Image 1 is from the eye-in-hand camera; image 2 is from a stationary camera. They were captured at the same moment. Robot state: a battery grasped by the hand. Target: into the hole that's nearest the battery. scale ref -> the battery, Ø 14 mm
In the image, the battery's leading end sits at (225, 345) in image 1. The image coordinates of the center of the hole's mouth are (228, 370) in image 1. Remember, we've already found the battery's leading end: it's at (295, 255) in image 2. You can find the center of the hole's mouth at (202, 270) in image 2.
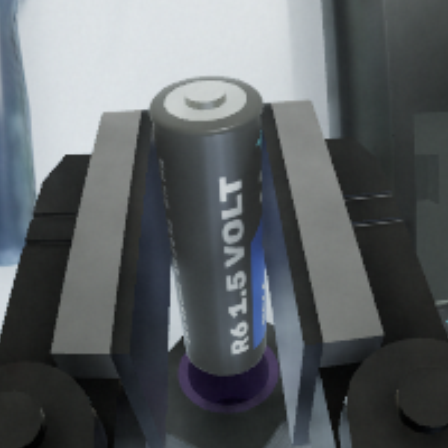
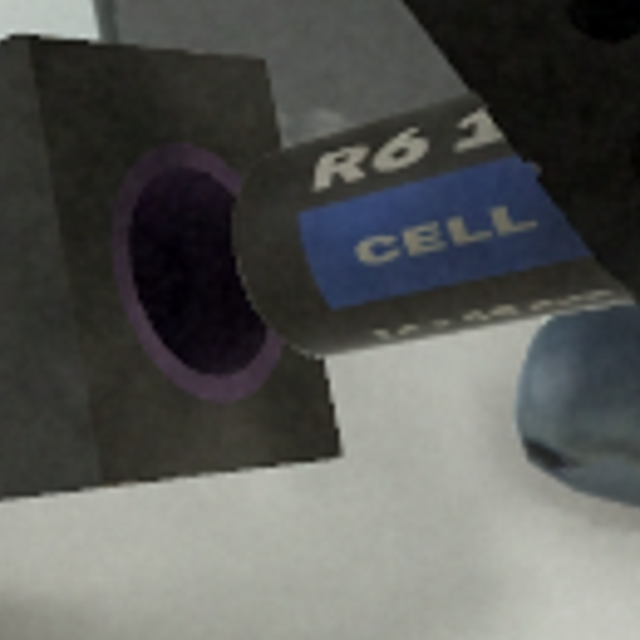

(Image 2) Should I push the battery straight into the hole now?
Yes. It's lined up and straight, so push it straight in.
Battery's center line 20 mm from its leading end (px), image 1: (218, 266)
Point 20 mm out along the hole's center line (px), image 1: (222, 300)
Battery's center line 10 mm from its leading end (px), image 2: (433, 221)
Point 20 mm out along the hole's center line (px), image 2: (470, 204)
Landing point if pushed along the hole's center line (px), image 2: (207, 276)
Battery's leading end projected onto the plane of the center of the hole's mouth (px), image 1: (227, 368)
